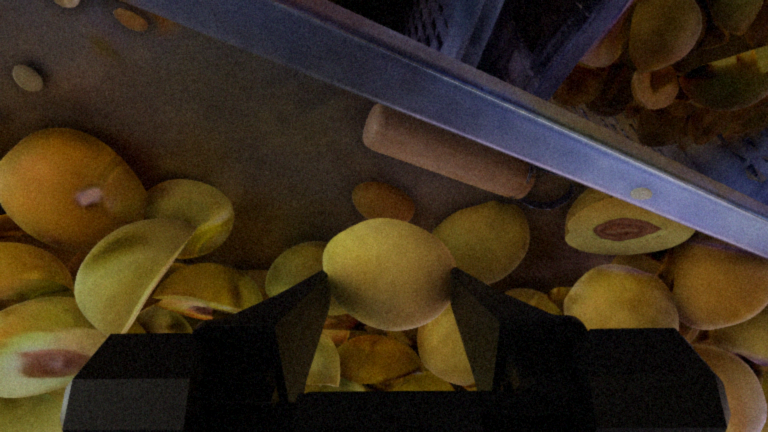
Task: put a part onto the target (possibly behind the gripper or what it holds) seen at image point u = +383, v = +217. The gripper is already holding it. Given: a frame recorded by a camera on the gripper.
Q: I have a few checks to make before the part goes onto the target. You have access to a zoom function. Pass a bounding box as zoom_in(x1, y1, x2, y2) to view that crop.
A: zoom_in(290, 160, 480, 350)
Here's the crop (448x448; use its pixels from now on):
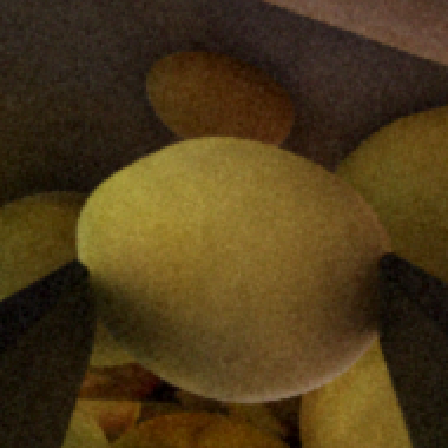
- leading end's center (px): [236, 259]
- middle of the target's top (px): [220, 135]
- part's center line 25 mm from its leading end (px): [239, 346]
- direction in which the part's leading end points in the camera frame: [-0.01, -0.57, 0.82]
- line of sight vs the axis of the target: 45°
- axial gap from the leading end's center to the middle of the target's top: 43.3 mm
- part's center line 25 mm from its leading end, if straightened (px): [241, 360]
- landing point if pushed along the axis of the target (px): [230, 118]

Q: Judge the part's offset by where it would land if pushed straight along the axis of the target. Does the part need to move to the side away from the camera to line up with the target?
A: Yes

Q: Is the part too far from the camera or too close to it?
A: Too close to the camera, by 5.5 mm.

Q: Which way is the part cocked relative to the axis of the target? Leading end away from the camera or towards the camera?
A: away

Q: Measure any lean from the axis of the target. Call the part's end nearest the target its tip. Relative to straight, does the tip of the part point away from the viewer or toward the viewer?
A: away

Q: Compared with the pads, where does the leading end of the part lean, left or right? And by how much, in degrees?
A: left, 2°
